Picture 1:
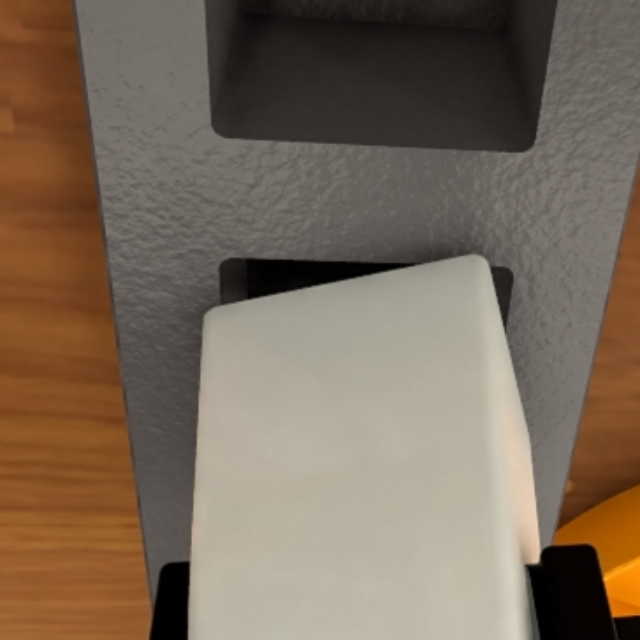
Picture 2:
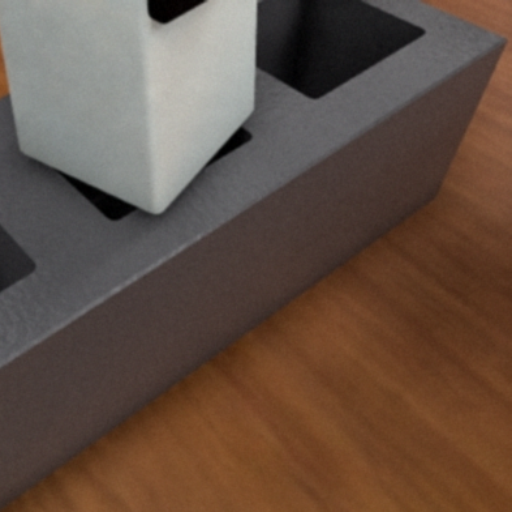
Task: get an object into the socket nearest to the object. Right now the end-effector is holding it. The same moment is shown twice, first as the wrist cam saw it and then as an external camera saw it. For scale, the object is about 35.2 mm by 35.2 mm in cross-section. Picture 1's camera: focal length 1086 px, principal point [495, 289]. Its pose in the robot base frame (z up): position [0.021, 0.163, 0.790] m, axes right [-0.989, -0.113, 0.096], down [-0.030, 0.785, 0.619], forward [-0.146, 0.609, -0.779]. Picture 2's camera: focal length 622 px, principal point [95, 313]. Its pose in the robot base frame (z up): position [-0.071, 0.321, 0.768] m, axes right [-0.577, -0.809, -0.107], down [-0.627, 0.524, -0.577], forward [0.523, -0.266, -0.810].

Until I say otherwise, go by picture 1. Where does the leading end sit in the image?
[377, 378]
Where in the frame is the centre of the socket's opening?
[364, 371]
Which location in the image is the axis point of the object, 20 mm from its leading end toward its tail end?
[381, 496]
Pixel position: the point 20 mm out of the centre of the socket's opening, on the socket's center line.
[364, 486]
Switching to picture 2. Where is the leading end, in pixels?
[136, 132]
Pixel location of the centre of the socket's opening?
[131, 134]
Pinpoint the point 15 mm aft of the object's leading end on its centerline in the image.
[131, 67]
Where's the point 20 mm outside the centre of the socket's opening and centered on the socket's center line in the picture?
[124, 45]
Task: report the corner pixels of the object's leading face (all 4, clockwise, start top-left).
[17, 153], [118, 62], [256, 111], [159, 219]
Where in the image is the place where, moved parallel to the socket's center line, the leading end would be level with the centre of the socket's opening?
[136, 138]
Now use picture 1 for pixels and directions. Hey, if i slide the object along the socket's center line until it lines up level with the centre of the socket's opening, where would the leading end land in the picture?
[377, 370]
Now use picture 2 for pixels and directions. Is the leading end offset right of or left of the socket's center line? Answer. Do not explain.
right
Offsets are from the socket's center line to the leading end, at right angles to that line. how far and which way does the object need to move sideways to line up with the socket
1.1 mm left
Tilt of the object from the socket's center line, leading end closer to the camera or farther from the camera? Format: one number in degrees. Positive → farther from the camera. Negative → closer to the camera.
1
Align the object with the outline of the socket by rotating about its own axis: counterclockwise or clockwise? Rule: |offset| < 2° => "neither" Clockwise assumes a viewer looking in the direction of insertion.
clockwise
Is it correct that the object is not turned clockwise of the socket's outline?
Yes
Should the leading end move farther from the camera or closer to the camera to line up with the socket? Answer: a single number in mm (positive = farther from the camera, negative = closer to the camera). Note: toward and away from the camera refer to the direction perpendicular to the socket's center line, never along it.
1.4
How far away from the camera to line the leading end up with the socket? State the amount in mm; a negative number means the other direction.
1.4
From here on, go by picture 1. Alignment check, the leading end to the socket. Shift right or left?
left
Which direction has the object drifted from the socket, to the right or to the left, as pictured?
It has drifted to the right.
